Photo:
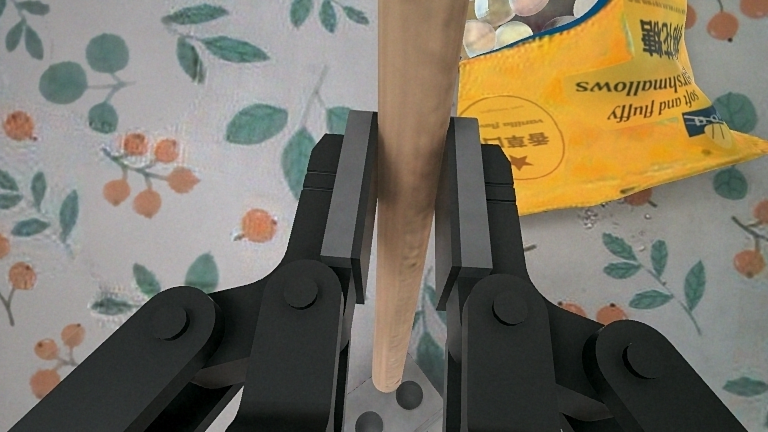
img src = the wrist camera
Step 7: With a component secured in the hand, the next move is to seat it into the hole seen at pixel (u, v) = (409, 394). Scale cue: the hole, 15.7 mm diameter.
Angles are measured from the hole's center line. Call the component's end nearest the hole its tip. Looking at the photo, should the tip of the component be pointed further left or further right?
It should be pointed further right.

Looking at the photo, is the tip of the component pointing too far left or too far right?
It's pointing too far left.

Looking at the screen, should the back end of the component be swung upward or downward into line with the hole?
downward

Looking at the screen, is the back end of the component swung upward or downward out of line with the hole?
upward

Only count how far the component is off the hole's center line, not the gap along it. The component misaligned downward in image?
No

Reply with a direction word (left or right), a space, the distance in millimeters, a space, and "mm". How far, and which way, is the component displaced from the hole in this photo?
left 10.1 mm

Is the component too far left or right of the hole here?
left

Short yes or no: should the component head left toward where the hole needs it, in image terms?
No
